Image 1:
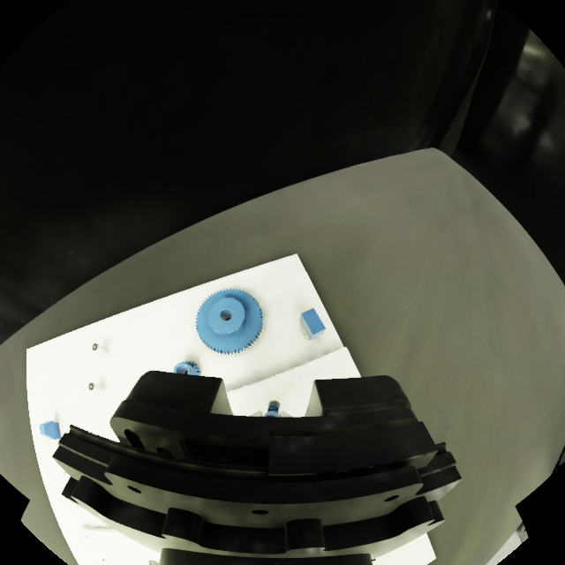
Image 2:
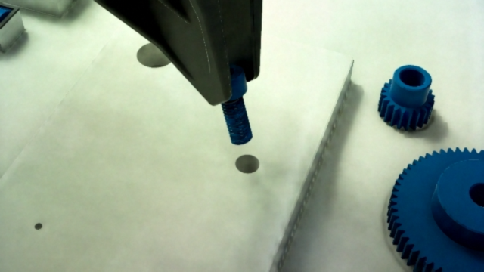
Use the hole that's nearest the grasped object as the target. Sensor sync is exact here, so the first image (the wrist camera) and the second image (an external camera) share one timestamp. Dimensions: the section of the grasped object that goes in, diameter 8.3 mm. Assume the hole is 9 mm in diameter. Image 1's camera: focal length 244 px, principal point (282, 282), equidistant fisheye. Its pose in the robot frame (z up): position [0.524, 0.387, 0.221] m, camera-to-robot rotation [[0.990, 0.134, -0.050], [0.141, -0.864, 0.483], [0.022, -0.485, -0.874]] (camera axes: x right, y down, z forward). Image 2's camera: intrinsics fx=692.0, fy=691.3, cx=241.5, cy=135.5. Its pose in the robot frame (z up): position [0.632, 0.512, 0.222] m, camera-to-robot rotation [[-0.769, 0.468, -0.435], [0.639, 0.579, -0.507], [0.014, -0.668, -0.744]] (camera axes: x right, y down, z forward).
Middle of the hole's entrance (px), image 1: (274, 405)
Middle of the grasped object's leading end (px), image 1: (273, 409)
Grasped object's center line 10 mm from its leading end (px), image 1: (272, 414)
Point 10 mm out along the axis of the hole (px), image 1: (274, 405)
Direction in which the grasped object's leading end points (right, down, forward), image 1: [0.01, 0.18, 0.98]
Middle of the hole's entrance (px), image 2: (247, 163)
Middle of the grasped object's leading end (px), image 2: (241, 138)
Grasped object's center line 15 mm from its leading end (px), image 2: (233, 104)
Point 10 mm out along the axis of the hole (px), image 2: (248, 146)
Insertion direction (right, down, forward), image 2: [-0.01, 0.67, 0.74]
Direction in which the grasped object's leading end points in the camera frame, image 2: [0.20, 0.81, 0.55]
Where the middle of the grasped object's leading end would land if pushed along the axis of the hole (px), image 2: (241, 158)
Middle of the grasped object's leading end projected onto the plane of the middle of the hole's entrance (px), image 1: (273, 409)

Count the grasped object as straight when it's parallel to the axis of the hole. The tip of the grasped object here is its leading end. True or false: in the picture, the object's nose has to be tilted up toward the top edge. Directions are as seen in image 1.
False

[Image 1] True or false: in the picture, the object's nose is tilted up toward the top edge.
True

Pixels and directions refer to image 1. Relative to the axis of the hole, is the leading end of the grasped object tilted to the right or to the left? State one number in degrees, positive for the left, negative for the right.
-2

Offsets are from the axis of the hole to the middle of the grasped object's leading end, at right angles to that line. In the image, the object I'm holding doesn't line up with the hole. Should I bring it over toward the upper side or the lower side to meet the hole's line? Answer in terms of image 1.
upper

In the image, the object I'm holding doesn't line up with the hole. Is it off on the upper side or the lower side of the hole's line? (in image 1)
lower
